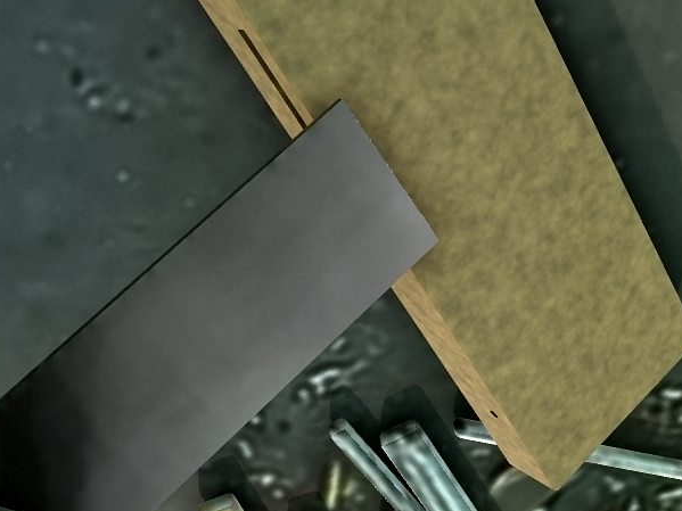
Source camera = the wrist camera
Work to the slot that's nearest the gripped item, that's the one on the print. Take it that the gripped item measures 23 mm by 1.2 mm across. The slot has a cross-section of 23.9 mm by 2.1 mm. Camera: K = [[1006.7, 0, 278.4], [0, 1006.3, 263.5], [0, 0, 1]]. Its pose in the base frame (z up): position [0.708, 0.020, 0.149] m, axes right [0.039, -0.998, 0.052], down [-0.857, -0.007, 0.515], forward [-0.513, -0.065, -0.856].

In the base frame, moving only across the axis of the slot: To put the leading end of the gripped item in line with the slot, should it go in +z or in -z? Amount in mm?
-z, 17.1 mm
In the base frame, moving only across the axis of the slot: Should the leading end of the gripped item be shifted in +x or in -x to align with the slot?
+x
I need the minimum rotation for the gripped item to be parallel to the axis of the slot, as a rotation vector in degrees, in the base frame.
[1, 1, 0]
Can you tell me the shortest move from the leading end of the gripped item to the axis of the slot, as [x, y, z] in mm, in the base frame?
[1.6, 12.4, -17.1]
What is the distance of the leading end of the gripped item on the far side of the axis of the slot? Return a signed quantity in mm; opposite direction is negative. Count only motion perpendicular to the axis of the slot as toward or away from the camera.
-14.2
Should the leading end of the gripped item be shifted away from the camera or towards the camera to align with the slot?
Away
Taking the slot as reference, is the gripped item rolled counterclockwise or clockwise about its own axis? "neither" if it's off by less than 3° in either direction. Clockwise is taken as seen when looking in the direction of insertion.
Counterclockwise
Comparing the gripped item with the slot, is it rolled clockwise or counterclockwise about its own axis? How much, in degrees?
Counterclockwise, 4.4°
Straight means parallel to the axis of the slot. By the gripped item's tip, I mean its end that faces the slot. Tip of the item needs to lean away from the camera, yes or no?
Yes
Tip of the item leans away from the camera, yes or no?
No
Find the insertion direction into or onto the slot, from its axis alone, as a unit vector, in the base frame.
[0.49, -0.73, -0.48]
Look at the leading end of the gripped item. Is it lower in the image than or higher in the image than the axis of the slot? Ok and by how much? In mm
Lower, 15.7 mm
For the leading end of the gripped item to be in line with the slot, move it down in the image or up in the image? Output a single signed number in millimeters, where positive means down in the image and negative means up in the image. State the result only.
-15.7
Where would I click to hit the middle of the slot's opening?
[287, 101]
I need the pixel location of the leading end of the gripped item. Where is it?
[390, 171]
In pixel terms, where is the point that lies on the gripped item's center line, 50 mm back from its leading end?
[82, 454]
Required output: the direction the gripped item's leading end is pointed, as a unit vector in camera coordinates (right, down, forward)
[0.73, -0.66, 0.18]
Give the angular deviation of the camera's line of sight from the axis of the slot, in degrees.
71.4°
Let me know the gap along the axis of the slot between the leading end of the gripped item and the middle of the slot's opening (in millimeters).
0.8 mm
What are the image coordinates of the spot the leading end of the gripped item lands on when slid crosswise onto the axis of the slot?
[283, 105]
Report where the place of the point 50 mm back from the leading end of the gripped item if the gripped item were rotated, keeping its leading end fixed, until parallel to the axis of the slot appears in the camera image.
[83, 455]
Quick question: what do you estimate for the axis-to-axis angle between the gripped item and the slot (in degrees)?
1.5°
